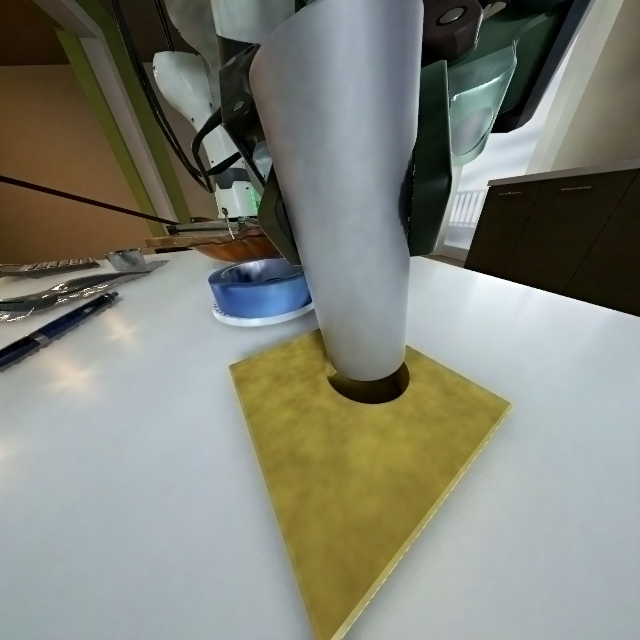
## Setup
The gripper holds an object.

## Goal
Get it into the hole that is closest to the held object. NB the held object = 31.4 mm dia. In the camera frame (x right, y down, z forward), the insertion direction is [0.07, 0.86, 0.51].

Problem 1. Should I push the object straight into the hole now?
Not yet. Swing the object's top 7 deg to the right and 7 deg further from the camera, pivoting on its leading end. Shift the object 0.9 mm to the right and 5.2 mm nearer to the camera. Then guide it straight in.

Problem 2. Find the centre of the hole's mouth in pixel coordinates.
x=365, y=367

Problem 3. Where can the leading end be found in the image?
x=364, y=349

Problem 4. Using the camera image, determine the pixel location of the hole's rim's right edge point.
x=409, y=373

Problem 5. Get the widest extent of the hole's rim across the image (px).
85

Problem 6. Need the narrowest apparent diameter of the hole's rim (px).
60

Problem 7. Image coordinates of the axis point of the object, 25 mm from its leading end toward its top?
x=358, y=298

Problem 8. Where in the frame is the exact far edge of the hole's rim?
x=367, y=343

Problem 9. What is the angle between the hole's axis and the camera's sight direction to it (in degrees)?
46

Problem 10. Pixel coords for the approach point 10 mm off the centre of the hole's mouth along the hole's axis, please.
x=366, y=349

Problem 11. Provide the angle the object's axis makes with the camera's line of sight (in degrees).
44

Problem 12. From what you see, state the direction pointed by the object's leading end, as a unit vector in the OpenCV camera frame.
[0.22, 0.79, 0.57]

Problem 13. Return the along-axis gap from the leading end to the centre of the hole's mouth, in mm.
5.7

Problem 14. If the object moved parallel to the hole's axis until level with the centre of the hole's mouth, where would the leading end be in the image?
x=363, y=359
